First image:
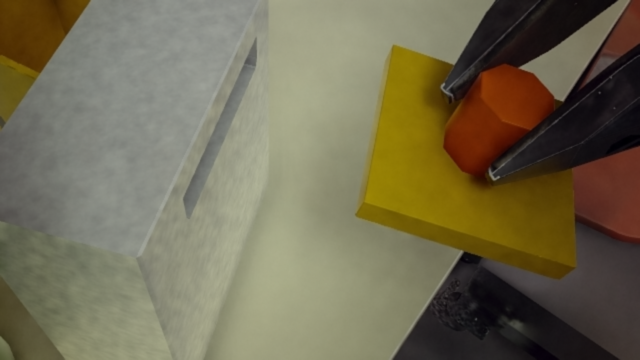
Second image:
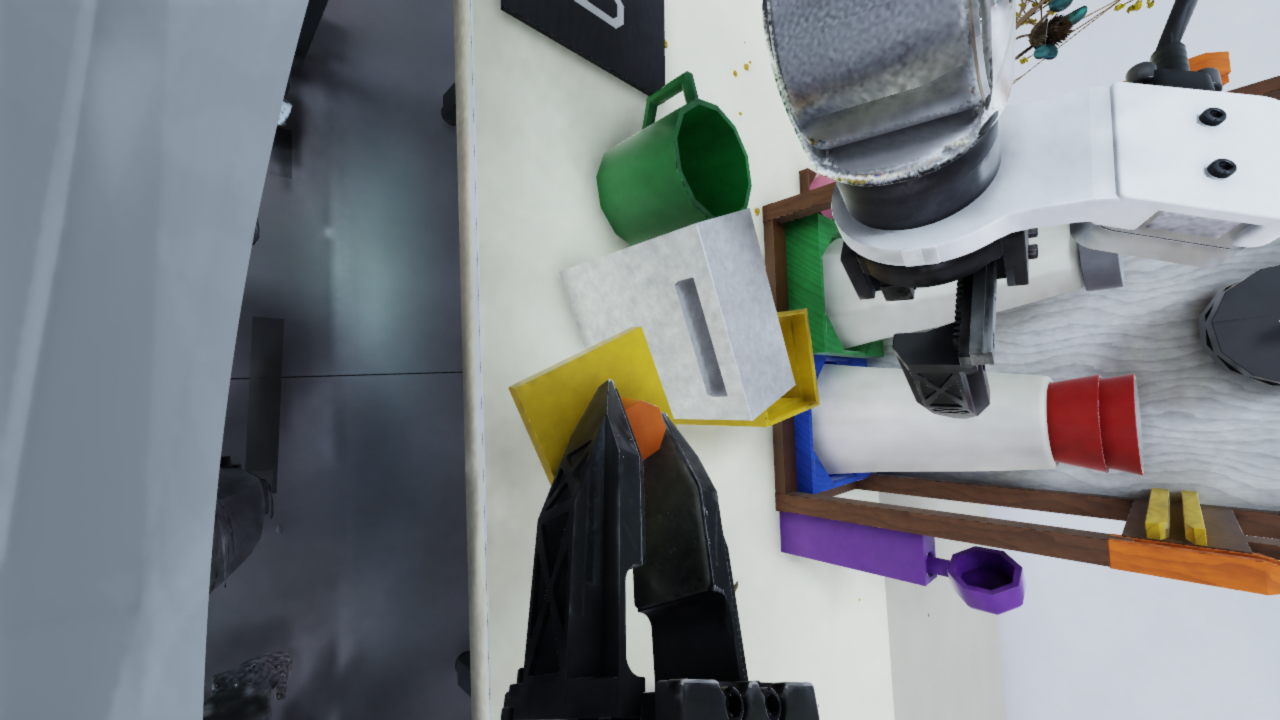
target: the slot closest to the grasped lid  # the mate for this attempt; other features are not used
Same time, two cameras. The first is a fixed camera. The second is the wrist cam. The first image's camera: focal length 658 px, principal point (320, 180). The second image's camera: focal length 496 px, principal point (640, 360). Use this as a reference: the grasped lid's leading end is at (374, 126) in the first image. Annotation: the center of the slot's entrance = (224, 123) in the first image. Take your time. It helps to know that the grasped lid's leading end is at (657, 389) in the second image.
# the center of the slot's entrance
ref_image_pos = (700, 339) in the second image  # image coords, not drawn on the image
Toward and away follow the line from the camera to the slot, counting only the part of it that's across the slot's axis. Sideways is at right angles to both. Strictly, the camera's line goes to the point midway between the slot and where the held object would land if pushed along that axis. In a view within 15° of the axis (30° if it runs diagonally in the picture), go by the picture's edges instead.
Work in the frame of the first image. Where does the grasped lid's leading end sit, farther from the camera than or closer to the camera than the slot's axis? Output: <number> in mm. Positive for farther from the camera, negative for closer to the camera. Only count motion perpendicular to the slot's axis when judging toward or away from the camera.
2
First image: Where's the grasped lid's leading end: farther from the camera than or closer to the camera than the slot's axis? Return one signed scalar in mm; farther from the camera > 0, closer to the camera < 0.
2
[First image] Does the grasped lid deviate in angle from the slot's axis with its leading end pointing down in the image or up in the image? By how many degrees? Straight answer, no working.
up, 4 degrees
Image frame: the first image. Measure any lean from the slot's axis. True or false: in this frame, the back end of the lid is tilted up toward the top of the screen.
False
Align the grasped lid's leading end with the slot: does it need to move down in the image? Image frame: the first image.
yes
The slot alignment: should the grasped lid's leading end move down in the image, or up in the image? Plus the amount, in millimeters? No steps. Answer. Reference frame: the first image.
down, 7 mm
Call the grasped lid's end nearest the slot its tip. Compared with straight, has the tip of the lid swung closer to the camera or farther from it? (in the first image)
closer
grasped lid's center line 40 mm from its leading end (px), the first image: (540, 180)
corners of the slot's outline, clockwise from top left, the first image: (256, 35), (257, 64), (187, 223), (182, 198)
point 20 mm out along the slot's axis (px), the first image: (310, 145)
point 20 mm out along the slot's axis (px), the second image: (668, 357)
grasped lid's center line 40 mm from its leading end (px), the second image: (557, 448)
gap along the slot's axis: 32 mm
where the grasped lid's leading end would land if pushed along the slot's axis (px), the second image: (711, 356)
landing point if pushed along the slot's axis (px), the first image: (234, 92)
